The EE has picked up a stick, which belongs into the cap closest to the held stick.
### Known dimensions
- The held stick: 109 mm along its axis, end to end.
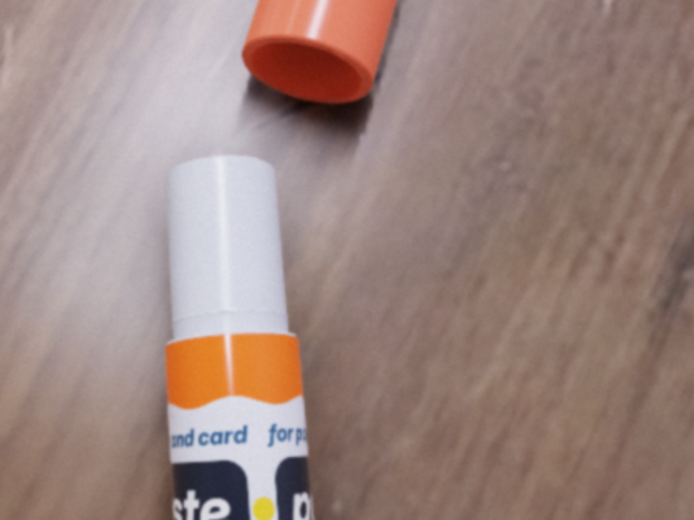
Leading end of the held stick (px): [219, 175]
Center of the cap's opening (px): [305, 72]
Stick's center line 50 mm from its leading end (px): [238, 446]
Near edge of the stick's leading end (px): [222, 154]
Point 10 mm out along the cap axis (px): [290, 121]
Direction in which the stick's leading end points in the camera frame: [-0.05, -0.98, 0.20]
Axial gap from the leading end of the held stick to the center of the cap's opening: 22.8 mm
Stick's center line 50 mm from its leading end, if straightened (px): [138, 433]
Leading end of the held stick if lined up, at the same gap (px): [270, 186]
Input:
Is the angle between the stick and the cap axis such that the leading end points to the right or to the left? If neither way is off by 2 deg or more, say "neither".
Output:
Left
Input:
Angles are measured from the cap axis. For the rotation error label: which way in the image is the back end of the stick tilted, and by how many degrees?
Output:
Right, 20°
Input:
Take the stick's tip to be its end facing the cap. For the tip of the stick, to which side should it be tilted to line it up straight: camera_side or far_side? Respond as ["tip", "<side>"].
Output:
["tip", "camera_side"]
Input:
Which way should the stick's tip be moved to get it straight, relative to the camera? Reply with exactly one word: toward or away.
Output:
toward
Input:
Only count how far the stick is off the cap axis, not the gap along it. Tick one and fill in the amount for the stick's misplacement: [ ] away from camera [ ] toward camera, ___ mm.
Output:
Away from camera, 3.1 mm
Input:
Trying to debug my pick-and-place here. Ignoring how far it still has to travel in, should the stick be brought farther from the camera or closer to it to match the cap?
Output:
Closer
